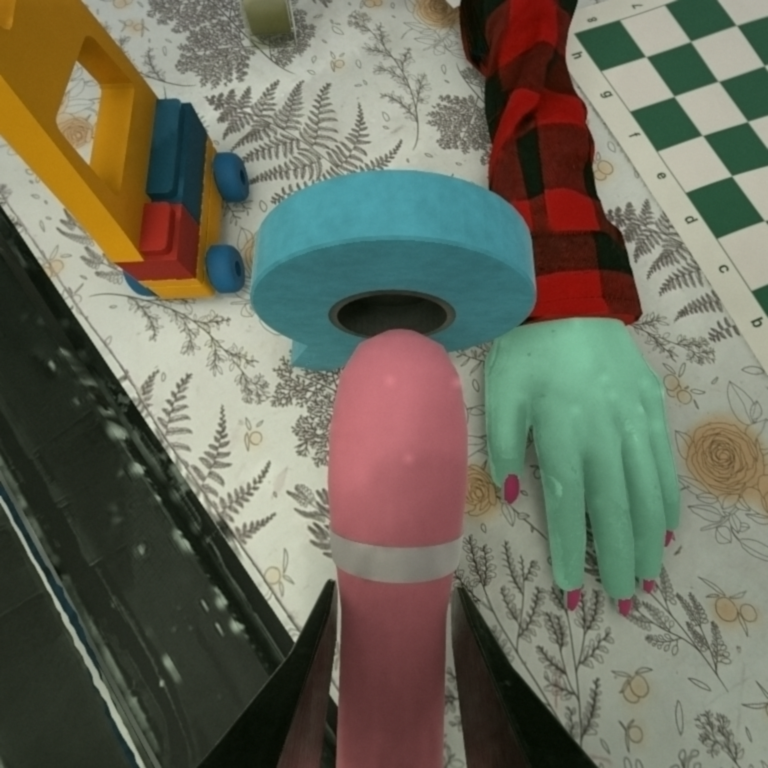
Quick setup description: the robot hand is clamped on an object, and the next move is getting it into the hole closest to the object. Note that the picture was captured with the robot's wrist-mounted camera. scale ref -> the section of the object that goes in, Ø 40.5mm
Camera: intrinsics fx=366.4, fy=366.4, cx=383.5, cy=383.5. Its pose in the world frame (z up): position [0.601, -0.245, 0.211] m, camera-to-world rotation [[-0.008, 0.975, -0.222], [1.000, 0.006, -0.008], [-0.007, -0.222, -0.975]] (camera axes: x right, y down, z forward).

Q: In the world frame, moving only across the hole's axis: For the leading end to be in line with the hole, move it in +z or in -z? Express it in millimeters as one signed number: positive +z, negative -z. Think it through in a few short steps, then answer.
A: Move right ≈ -3.4 mm, along [0.00, 1.00, 0.03]
Move away from the camera ≈ 6.7 mm, along [0.00, 0.03, -1.00]
z: -3.4 × 0.03 + 6.7 × -1.0 = -6.8 mm
Final answer: -6.8
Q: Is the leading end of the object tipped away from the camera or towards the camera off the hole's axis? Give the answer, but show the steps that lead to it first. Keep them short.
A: If it were straight, the object would be seen about 69° from end-on
It's seen about 76° from end-on
Its rear end leans 76 - 69 = 7° away from the camera, so its leading end points towards the camera
Final answer: Towards
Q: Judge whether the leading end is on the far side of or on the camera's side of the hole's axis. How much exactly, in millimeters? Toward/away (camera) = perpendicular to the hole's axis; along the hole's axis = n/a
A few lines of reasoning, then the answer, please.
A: Leading end at (401, 333), hole at (391, 319)
Gap along the axis ≈ 8.3 mm
Pushed straight in, it lands at (401, 311)
Its miss has a component of 7.3 px towards the camera
Scale that way ≈ 1.09 px/mm
Offset = 7.3 / 1.09 = 6.7 mm
Final answer: 6.7 mm to the camera's side
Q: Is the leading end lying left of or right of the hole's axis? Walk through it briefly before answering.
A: Leading end at (401, 333), hole at (391, 319)
Gap along the axis ≈ 8.3 mm
Pushed straight in, it lands at (401, 311)
Its miss has a component of 9.2 px right
Scale that way ≈ 2.7 px/mm
Offset = 9.2 / 2.7 = 3.4 mm
Final answer: Right
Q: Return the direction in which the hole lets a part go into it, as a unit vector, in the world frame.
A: [-1.00, 0.00, 0.00]
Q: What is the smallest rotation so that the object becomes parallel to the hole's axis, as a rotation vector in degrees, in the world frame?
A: [0, -7, 1]
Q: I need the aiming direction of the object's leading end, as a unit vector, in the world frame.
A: [-0.99, 0.02, 0.12]
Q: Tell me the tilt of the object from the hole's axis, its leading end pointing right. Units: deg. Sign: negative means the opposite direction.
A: +2
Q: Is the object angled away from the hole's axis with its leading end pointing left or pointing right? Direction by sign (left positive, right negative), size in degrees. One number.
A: -2
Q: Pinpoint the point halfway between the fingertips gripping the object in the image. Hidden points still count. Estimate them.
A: (394, 580)
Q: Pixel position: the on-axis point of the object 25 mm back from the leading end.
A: (399, 403)
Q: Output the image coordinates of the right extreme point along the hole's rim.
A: (446, 318)
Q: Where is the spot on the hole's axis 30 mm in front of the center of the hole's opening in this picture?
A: (391, 396)
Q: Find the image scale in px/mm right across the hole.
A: 2.6
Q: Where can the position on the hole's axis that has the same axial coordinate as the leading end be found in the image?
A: (391, 339)
